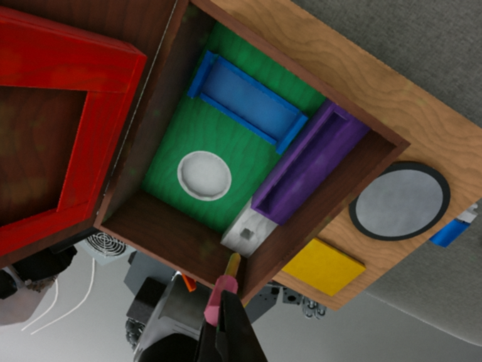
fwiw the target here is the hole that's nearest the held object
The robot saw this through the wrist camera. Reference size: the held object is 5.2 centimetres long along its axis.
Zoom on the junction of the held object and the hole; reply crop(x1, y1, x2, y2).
crop(190, 220, 310, 340)
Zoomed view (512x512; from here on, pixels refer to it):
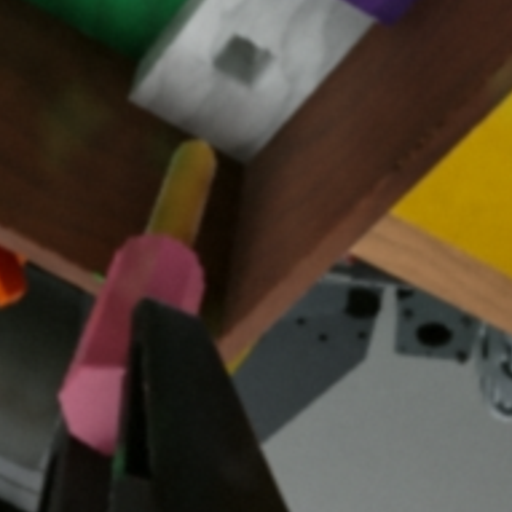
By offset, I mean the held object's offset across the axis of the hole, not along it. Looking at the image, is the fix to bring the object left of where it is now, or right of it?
The fix is to bring it right.
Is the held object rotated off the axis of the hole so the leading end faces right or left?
right
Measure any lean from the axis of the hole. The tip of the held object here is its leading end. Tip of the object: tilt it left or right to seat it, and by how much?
Left by 3°
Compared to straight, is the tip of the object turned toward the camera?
No
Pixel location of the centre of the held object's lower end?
[198, 149]
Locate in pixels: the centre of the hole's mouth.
[243, 61]
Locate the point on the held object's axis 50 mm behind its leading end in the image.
[117, 398]
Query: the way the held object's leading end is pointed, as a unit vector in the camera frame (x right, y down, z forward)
[0.16, -0.24, 0.96]
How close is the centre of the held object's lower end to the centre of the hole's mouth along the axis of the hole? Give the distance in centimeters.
2.19 cm
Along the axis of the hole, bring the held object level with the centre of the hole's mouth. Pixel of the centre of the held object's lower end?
[217, 56]
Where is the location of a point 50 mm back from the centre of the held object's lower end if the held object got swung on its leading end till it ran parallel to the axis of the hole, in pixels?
[132, 476]
